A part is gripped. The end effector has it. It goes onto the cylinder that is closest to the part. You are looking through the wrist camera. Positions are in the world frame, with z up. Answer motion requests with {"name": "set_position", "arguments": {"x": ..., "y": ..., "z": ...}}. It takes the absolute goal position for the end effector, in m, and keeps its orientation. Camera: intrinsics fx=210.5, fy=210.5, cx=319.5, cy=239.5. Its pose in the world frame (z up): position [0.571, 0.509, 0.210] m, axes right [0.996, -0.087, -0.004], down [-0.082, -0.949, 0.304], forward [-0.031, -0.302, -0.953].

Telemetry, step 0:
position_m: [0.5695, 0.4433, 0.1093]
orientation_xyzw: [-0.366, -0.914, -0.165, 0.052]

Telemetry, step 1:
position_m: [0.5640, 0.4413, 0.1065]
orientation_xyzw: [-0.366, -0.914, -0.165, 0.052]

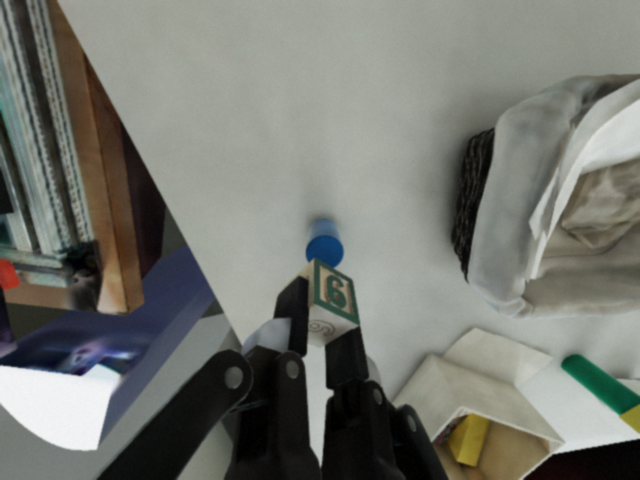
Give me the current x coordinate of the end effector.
0.5640
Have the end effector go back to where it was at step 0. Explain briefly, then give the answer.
Now at [0.5640, 0.4413, 0.1065]
Move by [0.0055, 0.0020, 0.0028]
x: 0.5640 + 0.0055 = 0.5695
y: 0.4413 + 0.0020 = 0.4433
z: 0.1065 + 0.0028 = 0.1093
Answer: {"name": "set_position", "arguments": {"x": 0.5695, "y": 0.4433, "z": 0.1093}}
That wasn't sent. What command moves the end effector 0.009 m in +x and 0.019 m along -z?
{"name": "set_position", "arguments": {"x": 0.5730, "y": 0.4413, "z": 0.0875}}
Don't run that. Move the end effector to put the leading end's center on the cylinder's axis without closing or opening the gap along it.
{"name": "set_position", "arguments": {"x": 0.5690, "y": 0.4462, "z": 0.1065}}
